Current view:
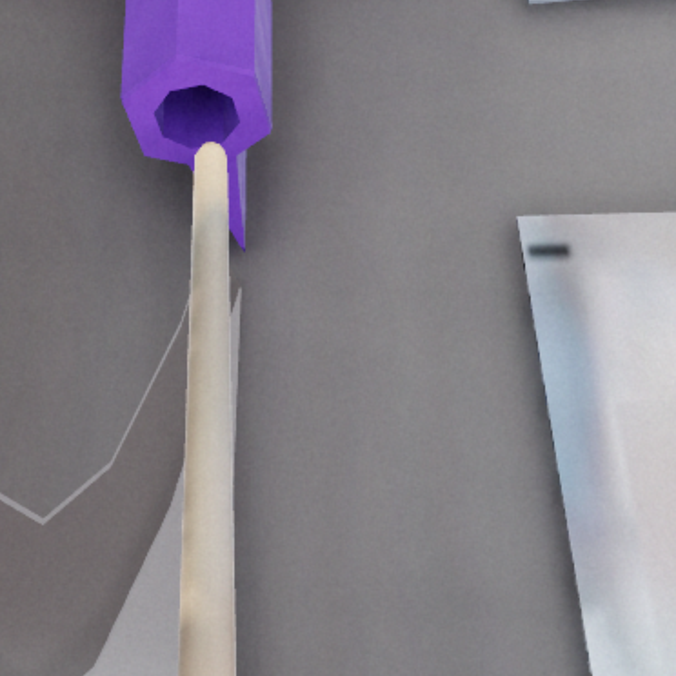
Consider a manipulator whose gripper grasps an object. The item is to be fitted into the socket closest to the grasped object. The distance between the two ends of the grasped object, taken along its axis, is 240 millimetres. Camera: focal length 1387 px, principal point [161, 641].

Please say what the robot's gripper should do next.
Swing the object's back end 3° toward the camera, pivoting on its leading end. Move the object 1 mm left and 2 mm away from the camera. Then guide it straight in.
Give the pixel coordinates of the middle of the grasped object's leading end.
[210, 148]
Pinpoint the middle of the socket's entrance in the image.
[197, 117]
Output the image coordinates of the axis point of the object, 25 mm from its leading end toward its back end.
[209, 369]
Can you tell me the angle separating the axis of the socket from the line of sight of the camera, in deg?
46
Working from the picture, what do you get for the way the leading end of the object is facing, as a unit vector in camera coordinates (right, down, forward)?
[0.02, -0.94, 0.35]
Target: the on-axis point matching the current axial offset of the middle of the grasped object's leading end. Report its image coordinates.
[195, 163]
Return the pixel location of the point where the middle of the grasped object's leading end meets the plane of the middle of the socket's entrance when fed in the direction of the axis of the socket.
[211, 103]
